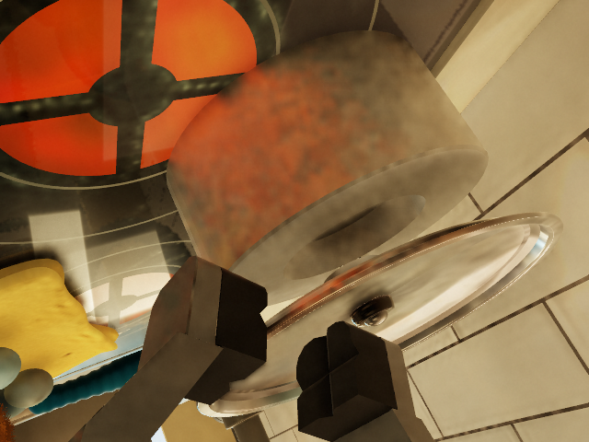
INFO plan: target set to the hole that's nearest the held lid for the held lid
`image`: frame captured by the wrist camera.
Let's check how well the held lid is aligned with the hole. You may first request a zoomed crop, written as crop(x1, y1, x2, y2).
crop(140, 110, 450, 420)
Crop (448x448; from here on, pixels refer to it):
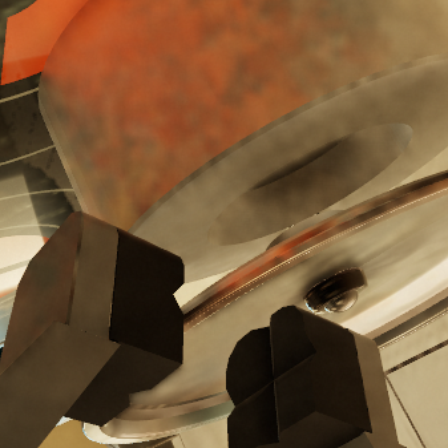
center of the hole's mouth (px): [310, 188]

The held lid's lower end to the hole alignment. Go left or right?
right

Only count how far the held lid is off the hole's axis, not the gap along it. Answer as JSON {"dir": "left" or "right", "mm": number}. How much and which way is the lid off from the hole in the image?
{"dir": "left", "mm": 4.6}
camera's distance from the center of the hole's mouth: 13.3 cm
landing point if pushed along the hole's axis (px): [289, 203]
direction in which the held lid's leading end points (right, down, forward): [-0.40, -0.80, 0.44]
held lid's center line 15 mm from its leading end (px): [346, 310]
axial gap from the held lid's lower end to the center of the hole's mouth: 0.68 cm

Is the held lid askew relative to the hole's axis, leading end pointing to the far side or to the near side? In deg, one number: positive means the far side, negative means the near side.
+7
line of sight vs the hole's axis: 76 degrees

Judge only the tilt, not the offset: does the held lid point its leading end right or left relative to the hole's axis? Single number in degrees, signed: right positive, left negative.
0
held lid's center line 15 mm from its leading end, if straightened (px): [347, 310]
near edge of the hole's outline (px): [296, 158]
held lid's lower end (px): [307, 235]
